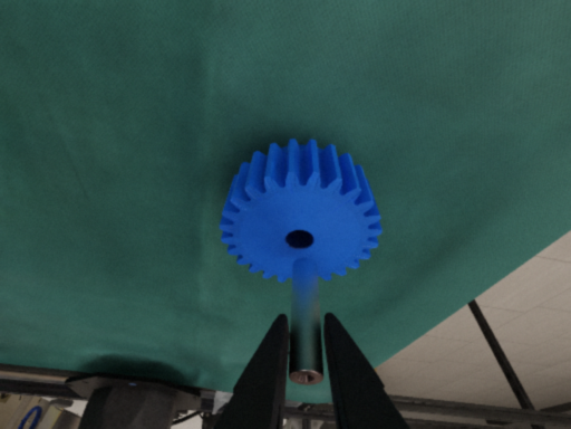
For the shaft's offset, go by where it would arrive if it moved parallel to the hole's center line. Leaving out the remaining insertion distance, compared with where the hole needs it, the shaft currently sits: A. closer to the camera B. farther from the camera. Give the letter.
B
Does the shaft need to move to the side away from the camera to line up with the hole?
No
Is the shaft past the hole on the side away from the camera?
Yes
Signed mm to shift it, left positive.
2.6 mm
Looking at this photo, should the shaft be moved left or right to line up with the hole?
It should be moved left.
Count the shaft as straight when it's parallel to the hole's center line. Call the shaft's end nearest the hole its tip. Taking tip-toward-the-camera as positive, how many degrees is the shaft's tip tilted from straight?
-5 degrees
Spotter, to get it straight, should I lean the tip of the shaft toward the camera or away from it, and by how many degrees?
Toward the camera, 5°
